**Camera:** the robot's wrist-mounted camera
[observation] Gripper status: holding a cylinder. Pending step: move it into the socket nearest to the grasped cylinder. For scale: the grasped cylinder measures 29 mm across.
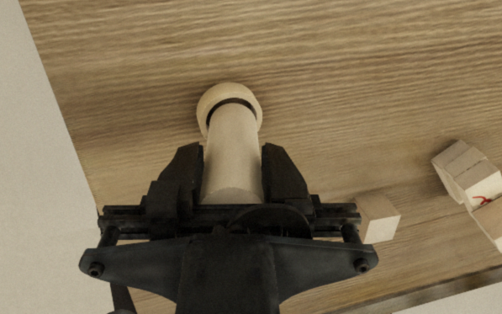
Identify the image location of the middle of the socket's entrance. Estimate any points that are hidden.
(231, 121)
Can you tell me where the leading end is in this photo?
(233, 124)
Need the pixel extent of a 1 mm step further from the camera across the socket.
1.3
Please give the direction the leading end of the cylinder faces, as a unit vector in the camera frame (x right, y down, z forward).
[-0.02, -0.49, 0.87]
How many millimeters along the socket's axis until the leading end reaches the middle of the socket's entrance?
4.3 mm
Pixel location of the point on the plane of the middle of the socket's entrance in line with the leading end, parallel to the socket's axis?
(231, 121)
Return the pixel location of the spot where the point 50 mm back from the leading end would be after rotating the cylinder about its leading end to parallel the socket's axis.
(254, 172)
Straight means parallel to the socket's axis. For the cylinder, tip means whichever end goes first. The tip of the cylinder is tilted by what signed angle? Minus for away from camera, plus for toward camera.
-10°
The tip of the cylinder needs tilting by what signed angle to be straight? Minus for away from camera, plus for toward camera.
+10°
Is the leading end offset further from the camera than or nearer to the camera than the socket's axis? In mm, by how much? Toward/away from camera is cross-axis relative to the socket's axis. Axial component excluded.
nearer, 0.2 mm
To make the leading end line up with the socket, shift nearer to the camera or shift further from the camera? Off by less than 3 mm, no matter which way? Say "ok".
ok
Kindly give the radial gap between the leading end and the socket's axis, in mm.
0.2 mm
